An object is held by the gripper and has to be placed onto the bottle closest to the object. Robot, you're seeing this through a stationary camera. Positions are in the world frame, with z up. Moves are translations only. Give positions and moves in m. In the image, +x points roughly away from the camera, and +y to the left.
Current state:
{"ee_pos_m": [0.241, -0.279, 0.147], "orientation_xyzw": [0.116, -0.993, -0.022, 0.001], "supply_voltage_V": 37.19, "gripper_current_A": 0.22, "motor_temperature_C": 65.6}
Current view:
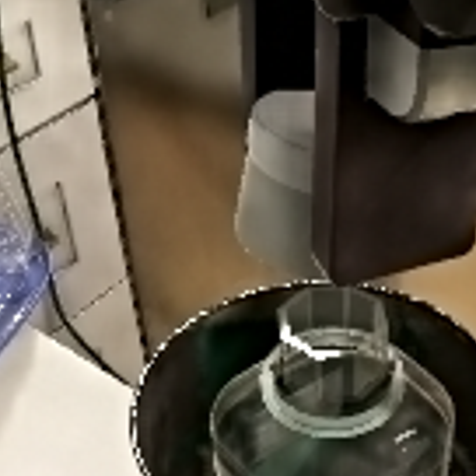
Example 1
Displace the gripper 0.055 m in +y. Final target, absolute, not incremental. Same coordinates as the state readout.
[0.241, -0.224, 0.147]
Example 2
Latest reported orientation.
[0.116, -0.993, -0.022, 0.001]
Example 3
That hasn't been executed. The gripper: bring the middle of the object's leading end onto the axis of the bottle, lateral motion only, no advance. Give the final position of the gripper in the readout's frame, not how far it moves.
[0.241, -0.282, 0.147]
